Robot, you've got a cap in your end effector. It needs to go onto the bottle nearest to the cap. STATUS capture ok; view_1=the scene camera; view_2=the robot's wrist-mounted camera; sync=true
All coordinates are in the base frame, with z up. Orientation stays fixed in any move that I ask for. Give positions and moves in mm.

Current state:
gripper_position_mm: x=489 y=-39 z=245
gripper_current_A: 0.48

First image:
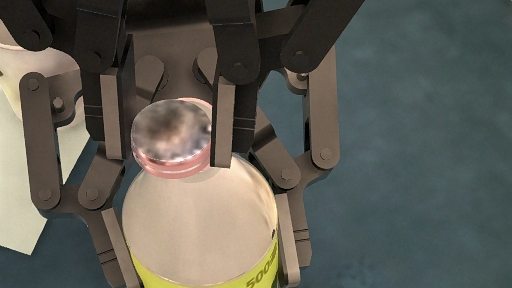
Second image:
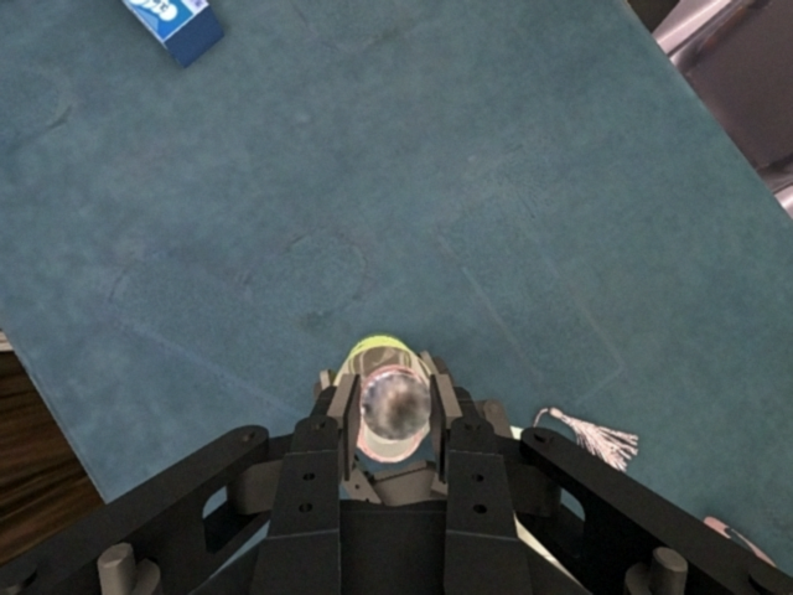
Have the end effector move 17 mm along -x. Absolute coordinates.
x=472 y=-39 z=245
